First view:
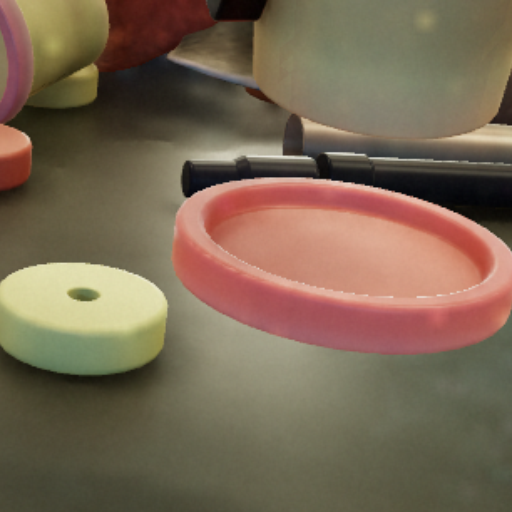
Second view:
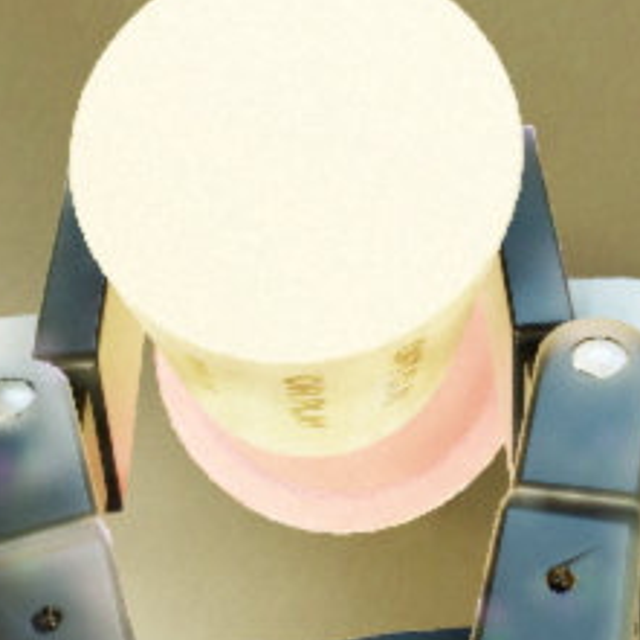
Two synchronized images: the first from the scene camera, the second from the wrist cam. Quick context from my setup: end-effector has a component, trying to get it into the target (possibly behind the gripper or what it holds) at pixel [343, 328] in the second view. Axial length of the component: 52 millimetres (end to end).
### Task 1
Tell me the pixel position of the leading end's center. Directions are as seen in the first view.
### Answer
(376, 87)

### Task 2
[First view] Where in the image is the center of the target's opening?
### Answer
(349, 234)

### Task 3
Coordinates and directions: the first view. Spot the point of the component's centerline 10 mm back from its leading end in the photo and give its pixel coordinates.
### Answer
(386, 24)

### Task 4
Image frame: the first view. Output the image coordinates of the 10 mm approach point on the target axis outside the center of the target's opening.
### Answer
(359, 174)

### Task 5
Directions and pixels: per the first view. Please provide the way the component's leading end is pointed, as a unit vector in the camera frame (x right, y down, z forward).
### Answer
[-0.13, 0.83, 0.54]

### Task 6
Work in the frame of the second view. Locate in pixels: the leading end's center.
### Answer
(316, 310)

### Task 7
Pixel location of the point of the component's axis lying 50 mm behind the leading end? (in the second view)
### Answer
(298, 149)

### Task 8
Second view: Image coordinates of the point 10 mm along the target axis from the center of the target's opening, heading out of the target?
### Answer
(336, 313)

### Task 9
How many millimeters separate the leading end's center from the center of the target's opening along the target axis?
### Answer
23 mm

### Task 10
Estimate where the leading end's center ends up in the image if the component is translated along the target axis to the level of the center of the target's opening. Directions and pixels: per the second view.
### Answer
(333, 344)

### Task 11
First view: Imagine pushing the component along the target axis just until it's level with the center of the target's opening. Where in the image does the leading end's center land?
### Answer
(352, 229)

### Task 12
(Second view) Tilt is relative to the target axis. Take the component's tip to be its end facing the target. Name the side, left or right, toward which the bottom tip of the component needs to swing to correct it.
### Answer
right

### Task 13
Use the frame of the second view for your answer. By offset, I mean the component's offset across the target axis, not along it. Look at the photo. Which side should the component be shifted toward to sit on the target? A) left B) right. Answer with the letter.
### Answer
B

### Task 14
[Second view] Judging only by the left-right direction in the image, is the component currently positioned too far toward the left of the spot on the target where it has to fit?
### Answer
Yes

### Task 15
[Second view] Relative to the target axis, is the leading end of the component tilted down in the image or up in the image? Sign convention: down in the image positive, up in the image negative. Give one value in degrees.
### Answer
7.1

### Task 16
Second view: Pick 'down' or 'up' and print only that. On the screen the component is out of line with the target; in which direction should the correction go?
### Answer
up

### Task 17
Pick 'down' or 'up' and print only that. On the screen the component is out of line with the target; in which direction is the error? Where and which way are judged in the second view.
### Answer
down
